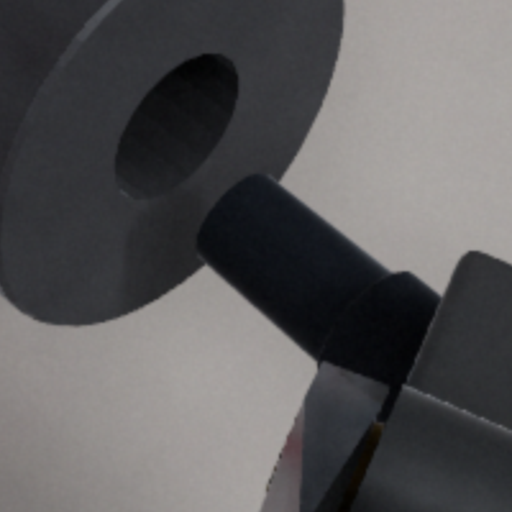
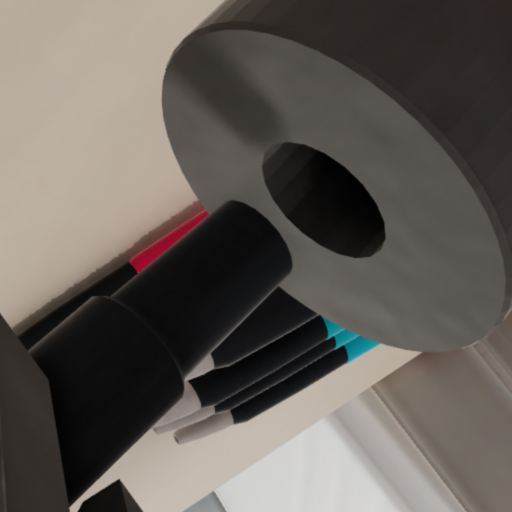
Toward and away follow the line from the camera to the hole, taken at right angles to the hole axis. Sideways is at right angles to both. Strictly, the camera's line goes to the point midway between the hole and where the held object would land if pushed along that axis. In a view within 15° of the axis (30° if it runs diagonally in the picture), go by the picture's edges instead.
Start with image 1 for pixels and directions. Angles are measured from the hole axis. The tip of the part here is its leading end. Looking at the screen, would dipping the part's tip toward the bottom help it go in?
Yes
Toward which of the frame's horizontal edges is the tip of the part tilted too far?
Toward the top edge
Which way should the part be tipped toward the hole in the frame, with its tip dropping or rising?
dropping
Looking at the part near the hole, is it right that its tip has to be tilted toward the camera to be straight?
No
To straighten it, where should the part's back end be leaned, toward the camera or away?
It should be leaned toward the camera.
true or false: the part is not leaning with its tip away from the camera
true
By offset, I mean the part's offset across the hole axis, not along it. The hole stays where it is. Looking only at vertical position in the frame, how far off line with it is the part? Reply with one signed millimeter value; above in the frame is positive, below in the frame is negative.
-2.8 mm
